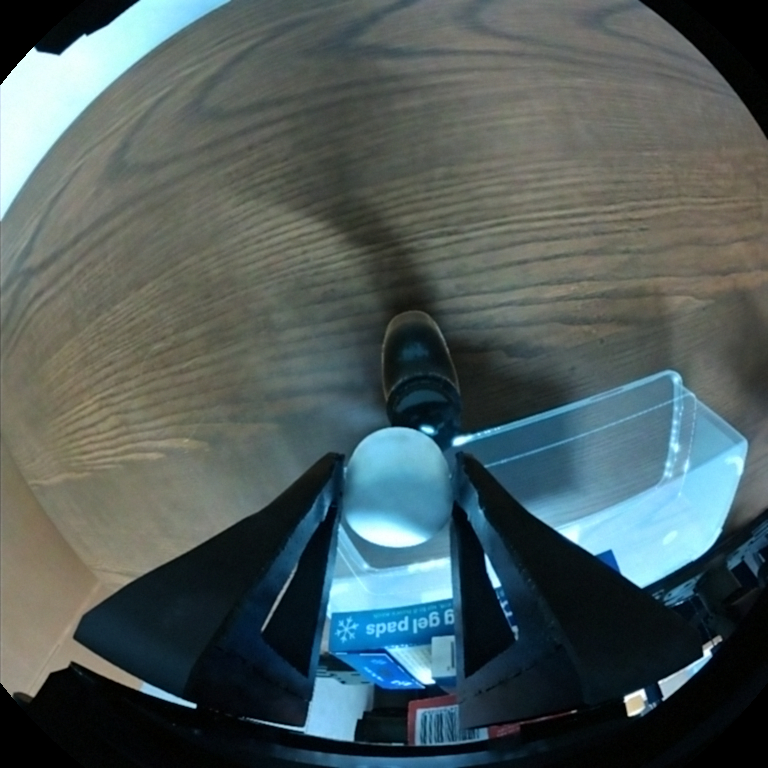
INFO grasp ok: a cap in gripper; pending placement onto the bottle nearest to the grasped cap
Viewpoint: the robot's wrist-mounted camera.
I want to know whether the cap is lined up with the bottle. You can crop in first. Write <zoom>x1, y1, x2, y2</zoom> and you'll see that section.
<zoom>290, 360, 520, 590</zoom>
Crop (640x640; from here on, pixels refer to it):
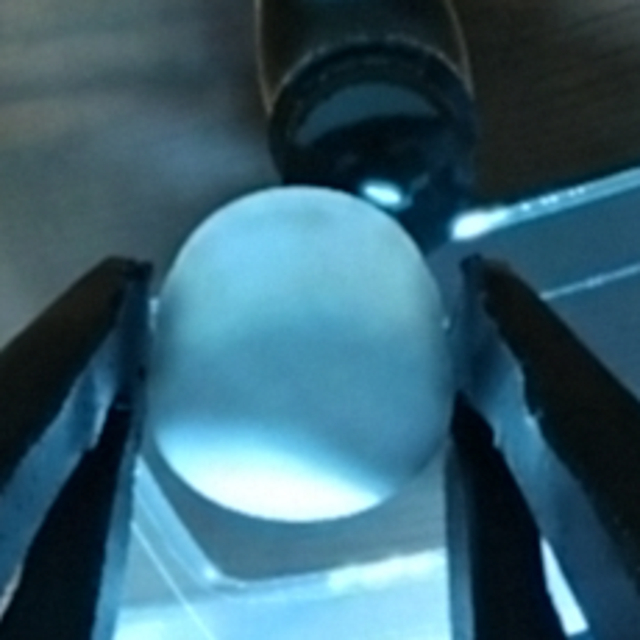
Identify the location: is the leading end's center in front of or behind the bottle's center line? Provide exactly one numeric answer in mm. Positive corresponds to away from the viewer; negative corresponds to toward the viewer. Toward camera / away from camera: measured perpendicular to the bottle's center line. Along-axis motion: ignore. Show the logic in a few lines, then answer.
Leading end at [299, 298], bottle at [379, 189]
Gap along the axis ≈ 15.8 mm
Pushed straight on, it lands at [302, 226]
Its miss has a component of 34.8 px away from the viewer
Scale that way ≈ 6.89 px/mm
Offset = 34.8 / 6.89 = 5.1 mm
Answer: 5.1
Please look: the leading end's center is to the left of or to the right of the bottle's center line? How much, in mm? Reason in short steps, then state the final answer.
Leading end at [299, 298], bottle at [379, 189]
Gap along the axis ≈ 15.8 mm
Pushed straight on, it lands at [302, 226]
Its miss has a component of 77.6 px to the left
Scale that way ≈ 7.96 px/mm
Offset = 77.6 / 7.96 = 9.7 mm
Answer: Left, 9.7 mm
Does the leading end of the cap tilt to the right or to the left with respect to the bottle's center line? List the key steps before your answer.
Leading end at [299, 298]
20 mm back along its center line: [300, 417]
If it were straight, that would be at [294, 417]
The difference has a component of 5.7 px to the right
At about 10.57 px/mm, that's 5.7 / 10.57 = 0.5 mm
Its rear end leans asin(0.5 / 20) = 1° that way, so its leading end points to the left
Answer: Left
